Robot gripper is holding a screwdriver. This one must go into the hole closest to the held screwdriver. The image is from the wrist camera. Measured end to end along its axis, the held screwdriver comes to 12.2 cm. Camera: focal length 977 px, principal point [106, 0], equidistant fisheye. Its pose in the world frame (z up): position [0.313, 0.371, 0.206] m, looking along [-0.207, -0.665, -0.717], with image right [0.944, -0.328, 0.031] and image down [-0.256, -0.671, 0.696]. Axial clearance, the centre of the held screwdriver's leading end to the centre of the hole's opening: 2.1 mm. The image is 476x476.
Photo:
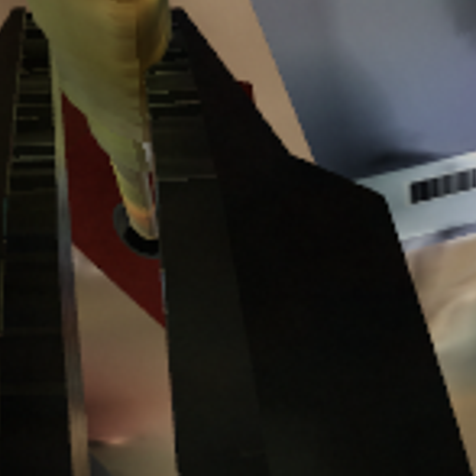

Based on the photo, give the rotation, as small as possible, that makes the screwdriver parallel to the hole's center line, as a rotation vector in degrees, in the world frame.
[6, -1, -1]

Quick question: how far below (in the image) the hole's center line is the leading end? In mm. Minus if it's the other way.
-0.4

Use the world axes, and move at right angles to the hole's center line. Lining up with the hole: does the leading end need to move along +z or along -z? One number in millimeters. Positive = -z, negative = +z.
-0.3

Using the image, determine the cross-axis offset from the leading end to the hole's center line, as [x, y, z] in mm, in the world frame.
[-0.4, -0.1, 0.3]

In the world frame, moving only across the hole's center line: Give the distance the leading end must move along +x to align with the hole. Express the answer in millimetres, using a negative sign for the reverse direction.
-0.4

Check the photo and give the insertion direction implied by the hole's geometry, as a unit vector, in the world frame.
[-0.23, -0.87, -0.45]

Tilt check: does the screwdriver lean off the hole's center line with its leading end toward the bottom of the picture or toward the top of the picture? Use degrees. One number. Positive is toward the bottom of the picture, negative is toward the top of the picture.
6

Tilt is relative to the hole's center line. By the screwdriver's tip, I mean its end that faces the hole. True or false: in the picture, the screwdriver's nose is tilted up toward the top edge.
False

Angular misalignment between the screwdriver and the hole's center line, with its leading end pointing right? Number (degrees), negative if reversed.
1

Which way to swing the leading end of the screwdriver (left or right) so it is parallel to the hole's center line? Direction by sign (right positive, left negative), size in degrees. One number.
-1

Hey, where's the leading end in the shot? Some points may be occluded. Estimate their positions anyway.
[144, 224]

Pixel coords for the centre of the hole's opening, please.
[142, 228]

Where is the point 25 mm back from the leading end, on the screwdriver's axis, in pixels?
[136, 189]

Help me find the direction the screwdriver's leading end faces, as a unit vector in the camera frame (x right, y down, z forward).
[0.08, 0.42, 0.90]

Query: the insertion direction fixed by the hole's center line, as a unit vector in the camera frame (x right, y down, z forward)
[0.06, 0.33, 0.94]

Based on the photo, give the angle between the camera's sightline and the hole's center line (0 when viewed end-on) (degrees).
6

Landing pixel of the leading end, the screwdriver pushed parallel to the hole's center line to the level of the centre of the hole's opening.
[144, 225]
